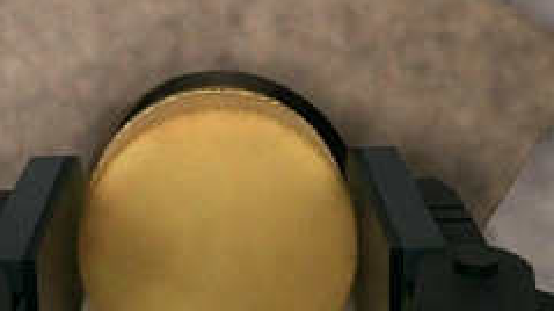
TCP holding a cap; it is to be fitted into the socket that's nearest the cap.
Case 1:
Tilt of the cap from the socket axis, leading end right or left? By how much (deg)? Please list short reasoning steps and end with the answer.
Leading end at (216, 215)
10 mm back along its center line: (218, 233)
If it were straight, that would be at (205, 230)
The difference has a component of 12.1 px right
At about 6.84 px/mm, that's 12.1 / 6.84 = 1.8 mm
Its rear end leans asin(1.8 / 10) = 10° that way, so its leading end points left
So: Left, 10°
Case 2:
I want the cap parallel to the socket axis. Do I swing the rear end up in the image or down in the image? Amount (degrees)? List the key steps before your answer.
Leading end at (216, 215)
10 mm back along its center line: (218, 233)
If it were straight, that would be at (205, 230)
The difference has a component of 2.5 px down in the image
At about 6.94 px/mm, that's 2.5 / 6.94 = 0.4 mm
Its rear end leans asin(0.4 / 10) = 2° that way, so its leading end points up in the image
So: Up, 2°
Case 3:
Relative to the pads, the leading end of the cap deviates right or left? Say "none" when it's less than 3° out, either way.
none
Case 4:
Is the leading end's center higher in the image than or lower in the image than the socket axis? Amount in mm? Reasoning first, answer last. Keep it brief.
Leading end at (216, 215), socket at (220, 214)
Gap along the axis ≈ 4.3 mm
Pushed straight in, it lands at (221, 209)
Its miss has a component of 5.2 px up in the image
Scale that way ≈ 6.35 px/mm
Offset = 5.2 / 6.35 = 0.8 mm
So: Higher, 0.8 mm
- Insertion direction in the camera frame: [0.14, 0.00, 0.99]
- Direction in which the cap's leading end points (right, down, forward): [-0.04, -0.03, 1.00]
